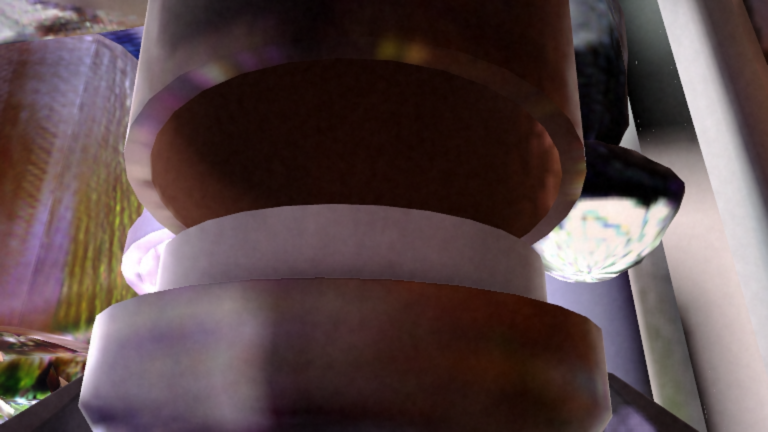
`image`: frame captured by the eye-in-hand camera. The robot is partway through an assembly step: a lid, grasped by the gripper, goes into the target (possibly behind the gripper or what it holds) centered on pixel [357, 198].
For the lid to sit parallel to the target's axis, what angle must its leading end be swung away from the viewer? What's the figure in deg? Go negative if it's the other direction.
7.0

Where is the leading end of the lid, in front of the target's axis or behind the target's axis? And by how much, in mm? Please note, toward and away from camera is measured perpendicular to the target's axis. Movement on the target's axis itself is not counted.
Behind, 6 mm
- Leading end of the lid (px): [354, 278]
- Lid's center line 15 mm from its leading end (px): [351, 363]
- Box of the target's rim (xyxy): [150, 58, 560, 278]
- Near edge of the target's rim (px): [361, 56]
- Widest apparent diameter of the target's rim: 411 px
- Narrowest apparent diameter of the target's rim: 221 px
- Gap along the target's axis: 13 mm
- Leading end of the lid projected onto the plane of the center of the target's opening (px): [356, 213]
